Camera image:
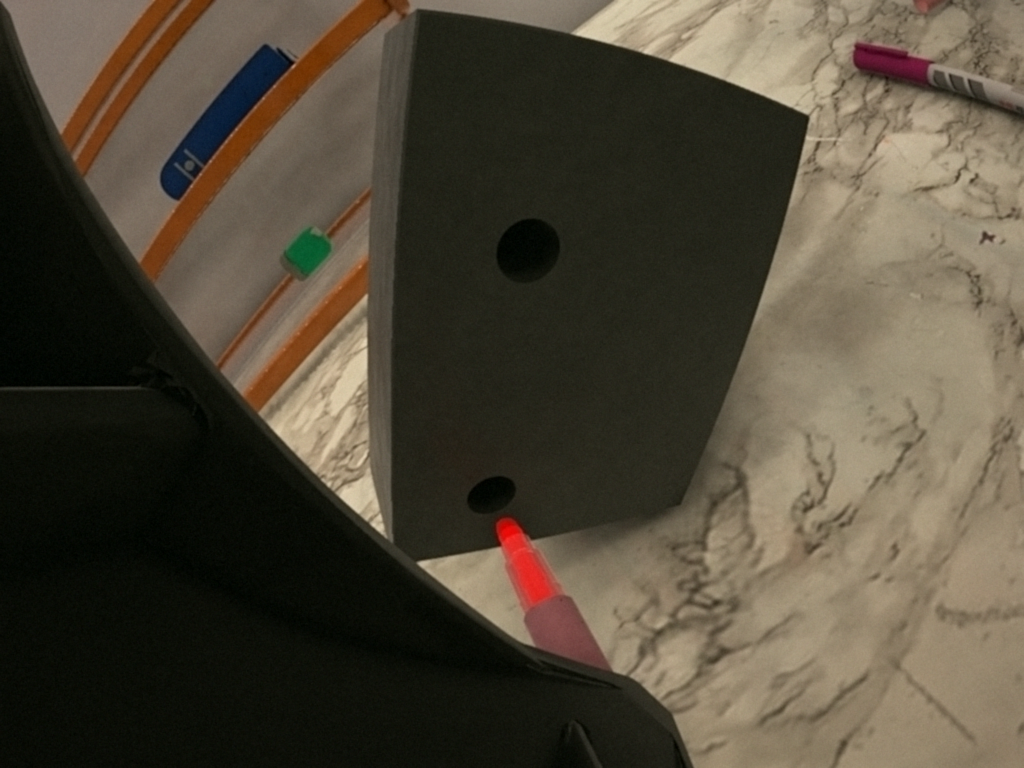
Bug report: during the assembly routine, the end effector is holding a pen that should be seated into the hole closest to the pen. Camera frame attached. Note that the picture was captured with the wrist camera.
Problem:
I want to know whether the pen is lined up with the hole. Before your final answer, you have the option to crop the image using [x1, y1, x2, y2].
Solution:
[390, 440, 660, 710]
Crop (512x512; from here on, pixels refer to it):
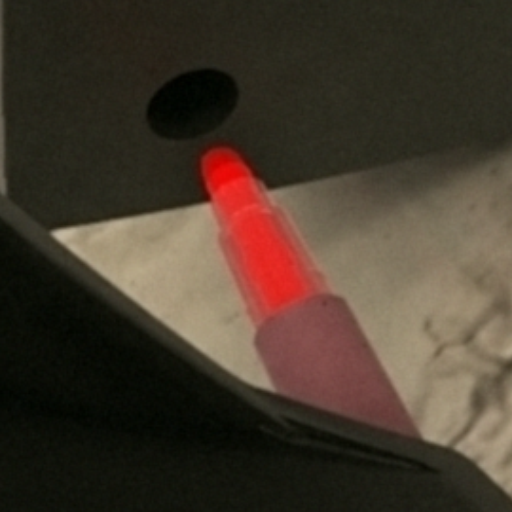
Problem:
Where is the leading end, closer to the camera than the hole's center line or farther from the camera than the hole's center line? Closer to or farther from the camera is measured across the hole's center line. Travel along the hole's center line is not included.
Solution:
farther
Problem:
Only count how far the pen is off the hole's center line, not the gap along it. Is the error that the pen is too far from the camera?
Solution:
Yes
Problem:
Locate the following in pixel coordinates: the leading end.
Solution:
(215, 151)
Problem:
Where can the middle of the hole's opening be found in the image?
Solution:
(192, 105)
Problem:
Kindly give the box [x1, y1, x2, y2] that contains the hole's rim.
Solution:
[145, 68, 238, 140]
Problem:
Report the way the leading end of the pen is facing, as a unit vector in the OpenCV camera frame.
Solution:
[-0.35, -0.52, 0.78]
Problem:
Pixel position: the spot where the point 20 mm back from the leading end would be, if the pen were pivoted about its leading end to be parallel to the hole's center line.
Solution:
(279, 280)
